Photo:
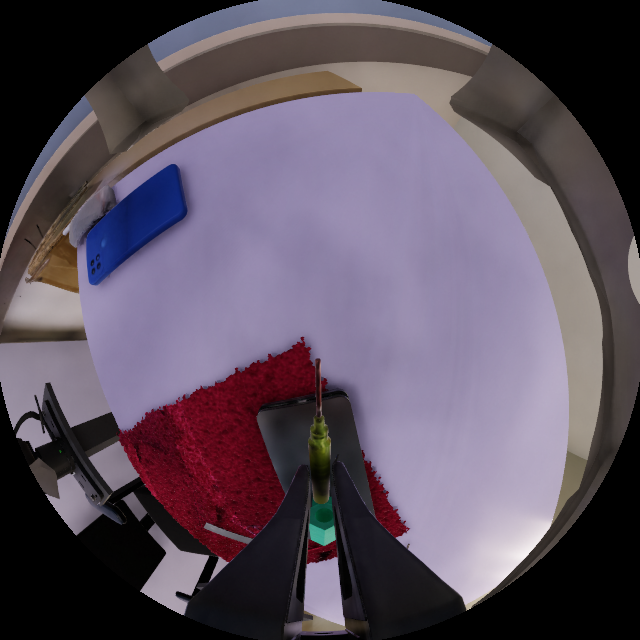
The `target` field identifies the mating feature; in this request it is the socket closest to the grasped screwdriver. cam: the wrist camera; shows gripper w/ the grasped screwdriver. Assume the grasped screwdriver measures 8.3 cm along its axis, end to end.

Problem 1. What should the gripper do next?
Tilt the grasped screwdriver's back end 4 degrees towards the camera, pivoting on its leading end. Move the grasped screwdriver 1.7 mm right and 2.1 mm towards the camera. Then guide it straight in.

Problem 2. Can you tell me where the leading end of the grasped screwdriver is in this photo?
(321, 498)

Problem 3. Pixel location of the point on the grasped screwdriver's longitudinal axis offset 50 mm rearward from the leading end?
(319, 435)

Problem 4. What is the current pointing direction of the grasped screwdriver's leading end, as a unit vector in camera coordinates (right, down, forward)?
[0.02, 0.96, 0.27]

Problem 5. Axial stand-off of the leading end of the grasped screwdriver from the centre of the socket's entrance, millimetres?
21.6 mm

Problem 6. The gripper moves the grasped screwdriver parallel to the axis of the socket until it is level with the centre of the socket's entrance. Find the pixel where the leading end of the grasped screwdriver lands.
(321, 512)

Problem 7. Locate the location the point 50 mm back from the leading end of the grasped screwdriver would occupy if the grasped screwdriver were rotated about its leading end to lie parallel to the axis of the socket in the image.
(320, 441)

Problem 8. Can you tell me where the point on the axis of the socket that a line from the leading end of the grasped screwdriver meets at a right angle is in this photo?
(324, 501)

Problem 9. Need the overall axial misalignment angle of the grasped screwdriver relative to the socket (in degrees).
4 degrees
